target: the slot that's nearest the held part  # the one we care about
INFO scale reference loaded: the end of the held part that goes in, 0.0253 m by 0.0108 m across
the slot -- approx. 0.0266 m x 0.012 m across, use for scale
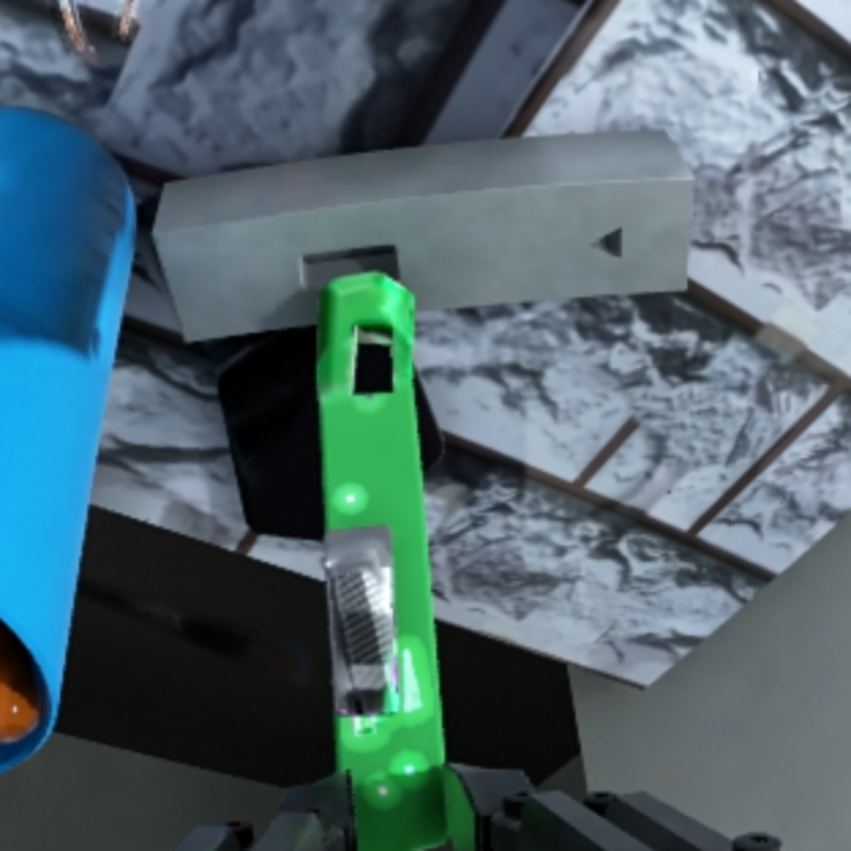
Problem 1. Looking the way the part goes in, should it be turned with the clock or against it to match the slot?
Against it
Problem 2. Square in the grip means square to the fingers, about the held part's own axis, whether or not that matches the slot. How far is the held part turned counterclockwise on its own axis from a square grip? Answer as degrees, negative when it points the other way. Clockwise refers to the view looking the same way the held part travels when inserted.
1
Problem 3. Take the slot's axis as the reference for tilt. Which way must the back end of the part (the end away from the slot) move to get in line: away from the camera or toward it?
Toward it
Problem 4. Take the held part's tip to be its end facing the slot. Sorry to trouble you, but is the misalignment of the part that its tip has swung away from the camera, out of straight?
No
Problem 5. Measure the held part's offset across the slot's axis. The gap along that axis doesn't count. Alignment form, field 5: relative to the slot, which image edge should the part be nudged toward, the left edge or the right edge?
Left edge
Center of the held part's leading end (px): (362, 280)
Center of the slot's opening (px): (348, 268)
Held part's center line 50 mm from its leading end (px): (370, 448)
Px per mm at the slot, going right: 3.8
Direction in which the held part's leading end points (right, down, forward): [-0.02, -0.97, 0.24]
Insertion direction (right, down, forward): [0.00, -0.80, 0.61]
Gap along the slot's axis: 3 mm
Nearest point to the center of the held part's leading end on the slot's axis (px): (349, 273)
